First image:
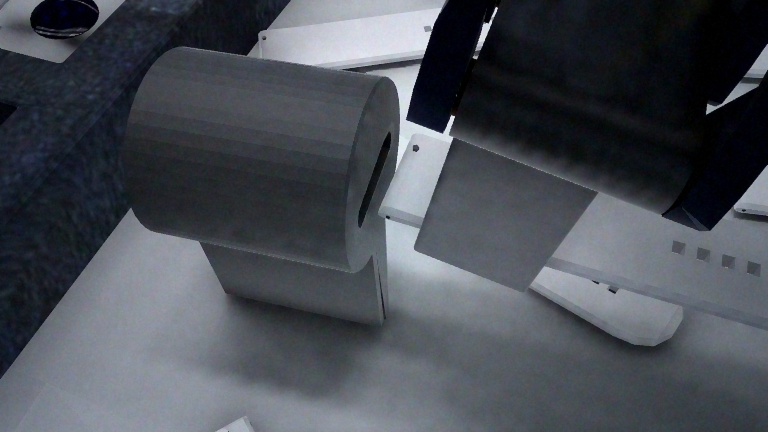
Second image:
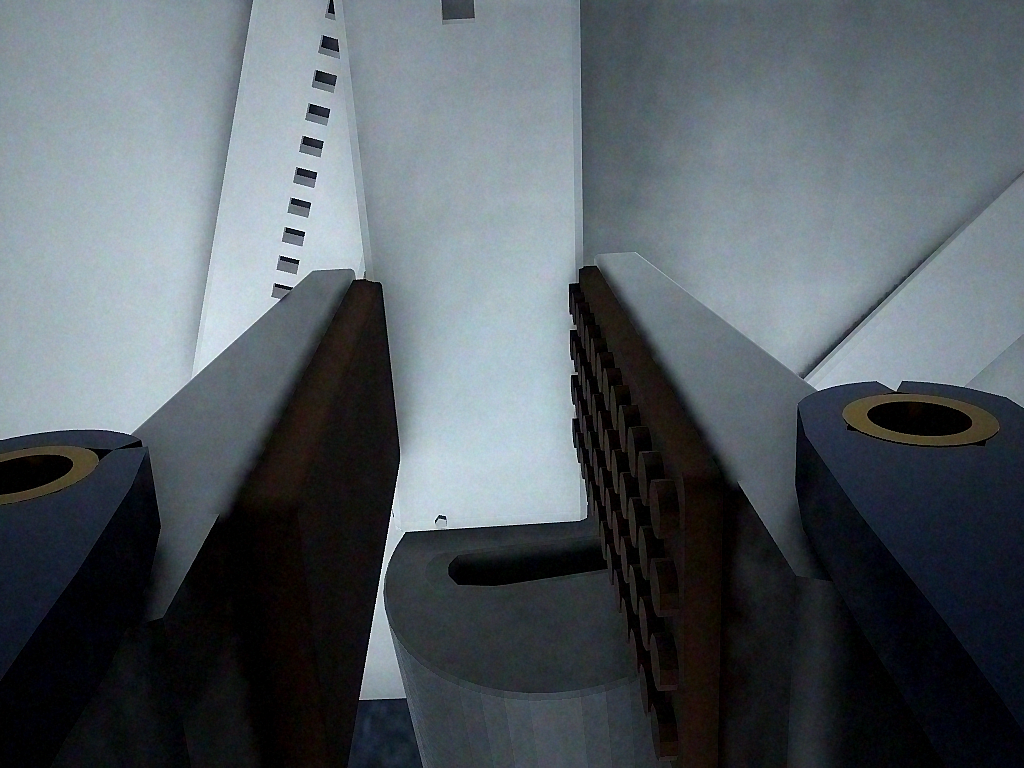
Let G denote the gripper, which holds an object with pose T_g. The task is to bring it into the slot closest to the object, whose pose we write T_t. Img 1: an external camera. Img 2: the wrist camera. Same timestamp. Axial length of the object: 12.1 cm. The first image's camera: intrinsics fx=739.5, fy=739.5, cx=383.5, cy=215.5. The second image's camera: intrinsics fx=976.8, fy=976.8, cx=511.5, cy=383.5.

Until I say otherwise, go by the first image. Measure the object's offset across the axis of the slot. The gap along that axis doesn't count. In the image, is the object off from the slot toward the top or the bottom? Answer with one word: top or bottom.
top
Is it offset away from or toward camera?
Away
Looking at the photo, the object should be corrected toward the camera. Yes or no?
Yes
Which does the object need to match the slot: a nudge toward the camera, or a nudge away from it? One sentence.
It needs a nudge toward the camera.
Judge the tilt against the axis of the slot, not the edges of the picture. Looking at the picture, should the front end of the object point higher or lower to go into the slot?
lower
